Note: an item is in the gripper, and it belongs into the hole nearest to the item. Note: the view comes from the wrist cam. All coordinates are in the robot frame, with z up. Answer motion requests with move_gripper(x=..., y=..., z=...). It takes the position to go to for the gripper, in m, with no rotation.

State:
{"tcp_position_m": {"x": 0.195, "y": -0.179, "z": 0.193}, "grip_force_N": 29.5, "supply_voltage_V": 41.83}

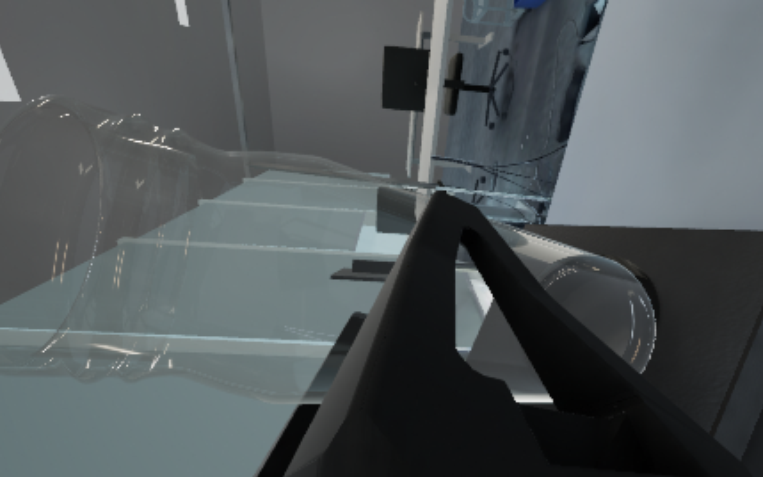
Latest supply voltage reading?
41.83 V

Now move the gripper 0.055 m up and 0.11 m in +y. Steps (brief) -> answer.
Now at {"x": 0.195, "y": -0.179, "z": 0.193}
Move by {"x": 0.000, "y": 0.110, "z": 0.055}
x: 0.195 + 0.000 = 0.195
y: -0.179 + 0.110 = -0.069
z: 0.193 + 0.055 = 0.248
=> move_gripper(x=0.195, y=-0.069, z=0.248)
